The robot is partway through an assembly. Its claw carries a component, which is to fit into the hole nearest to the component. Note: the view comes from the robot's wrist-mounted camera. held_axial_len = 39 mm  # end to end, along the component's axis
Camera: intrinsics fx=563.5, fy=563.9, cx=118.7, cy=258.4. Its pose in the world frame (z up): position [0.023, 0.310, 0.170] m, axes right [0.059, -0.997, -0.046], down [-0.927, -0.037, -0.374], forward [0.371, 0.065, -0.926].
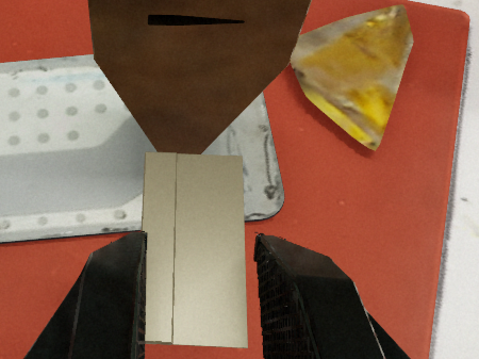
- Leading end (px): (193, 154)
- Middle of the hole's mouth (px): (195, 20)
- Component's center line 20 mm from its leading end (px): (192, 245)
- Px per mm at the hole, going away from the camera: 3.5
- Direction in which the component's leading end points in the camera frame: [0.06, -0.92, 0.38]
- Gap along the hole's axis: 33.0 mm
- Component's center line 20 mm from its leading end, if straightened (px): (192, 246)
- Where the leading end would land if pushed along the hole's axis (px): (194, 27)
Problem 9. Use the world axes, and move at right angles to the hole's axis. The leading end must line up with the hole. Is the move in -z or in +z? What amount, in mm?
1.8 mm +z
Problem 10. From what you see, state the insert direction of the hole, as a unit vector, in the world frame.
[1.00, 0.00, 0.00]
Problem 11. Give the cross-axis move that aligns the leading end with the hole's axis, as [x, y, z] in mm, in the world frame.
[0.0, -0.1, 1.8]
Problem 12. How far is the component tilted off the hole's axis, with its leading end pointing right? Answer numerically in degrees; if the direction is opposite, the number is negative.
-0.1
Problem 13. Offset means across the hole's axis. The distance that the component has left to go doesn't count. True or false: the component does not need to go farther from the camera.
True
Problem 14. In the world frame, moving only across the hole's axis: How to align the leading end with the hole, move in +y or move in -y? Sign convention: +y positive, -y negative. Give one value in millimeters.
-0.1
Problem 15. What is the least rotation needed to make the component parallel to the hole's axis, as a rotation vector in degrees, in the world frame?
[0, 0, 0]
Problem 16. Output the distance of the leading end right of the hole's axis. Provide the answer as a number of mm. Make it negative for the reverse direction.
-0.2
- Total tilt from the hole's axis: 0.4°
